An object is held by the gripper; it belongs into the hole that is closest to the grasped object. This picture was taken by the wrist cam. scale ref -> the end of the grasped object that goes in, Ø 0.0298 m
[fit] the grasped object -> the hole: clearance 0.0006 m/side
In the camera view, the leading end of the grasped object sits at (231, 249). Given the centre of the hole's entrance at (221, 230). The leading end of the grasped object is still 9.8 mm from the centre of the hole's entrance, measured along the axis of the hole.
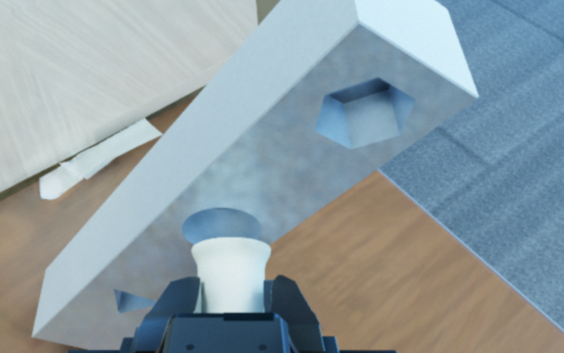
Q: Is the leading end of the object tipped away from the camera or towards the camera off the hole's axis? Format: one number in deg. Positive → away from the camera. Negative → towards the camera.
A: -13
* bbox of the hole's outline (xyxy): [181, 207, 261, 250]
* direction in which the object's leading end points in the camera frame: [0.00, -0.92, 0.39]
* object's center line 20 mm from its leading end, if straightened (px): (231, 298)
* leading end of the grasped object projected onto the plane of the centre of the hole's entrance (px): (231, 227)
